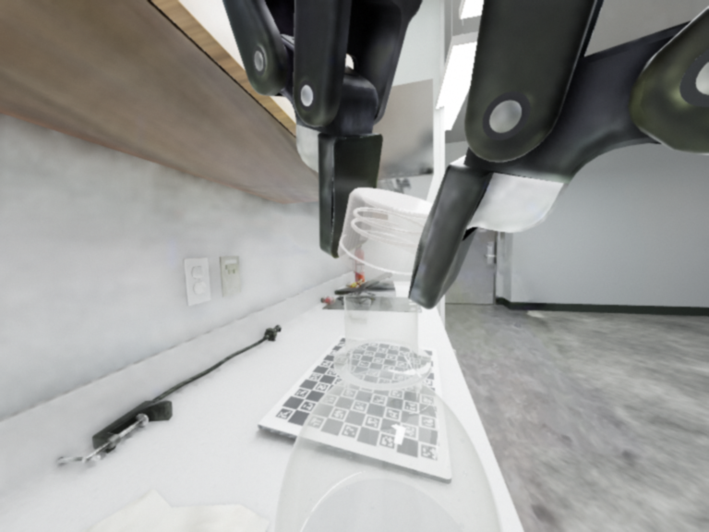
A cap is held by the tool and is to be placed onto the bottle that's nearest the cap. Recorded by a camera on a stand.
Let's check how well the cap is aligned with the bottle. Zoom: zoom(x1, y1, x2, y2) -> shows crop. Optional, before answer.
zoom(230, 180, 480, 430)
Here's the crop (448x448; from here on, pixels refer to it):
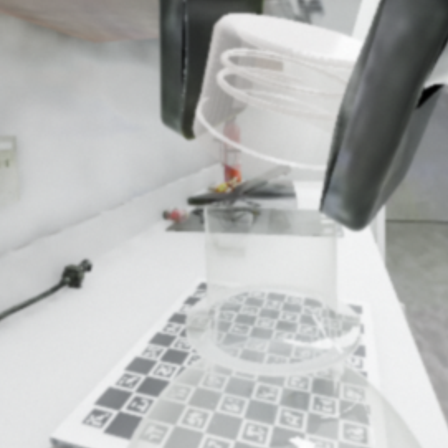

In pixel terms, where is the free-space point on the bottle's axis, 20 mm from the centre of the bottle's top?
[269, 200]

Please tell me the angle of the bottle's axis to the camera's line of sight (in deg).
65.1°

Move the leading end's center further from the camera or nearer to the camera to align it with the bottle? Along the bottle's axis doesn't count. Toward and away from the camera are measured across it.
Nearer

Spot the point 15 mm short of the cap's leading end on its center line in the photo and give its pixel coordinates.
[299, 62]

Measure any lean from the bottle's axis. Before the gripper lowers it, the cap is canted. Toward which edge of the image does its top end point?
Right

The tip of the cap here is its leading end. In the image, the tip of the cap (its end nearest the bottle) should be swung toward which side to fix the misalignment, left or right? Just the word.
right

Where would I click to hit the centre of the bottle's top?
[271, 309]

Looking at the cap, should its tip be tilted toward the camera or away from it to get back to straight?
toward

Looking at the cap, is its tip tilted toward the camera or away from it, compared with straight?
away

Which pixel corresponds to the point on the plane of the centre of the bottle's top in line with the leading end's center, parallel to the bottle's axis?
[279, 302]

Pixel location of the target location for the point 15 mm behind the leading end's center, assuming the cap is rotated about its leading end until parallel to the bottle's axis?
[275, 59]
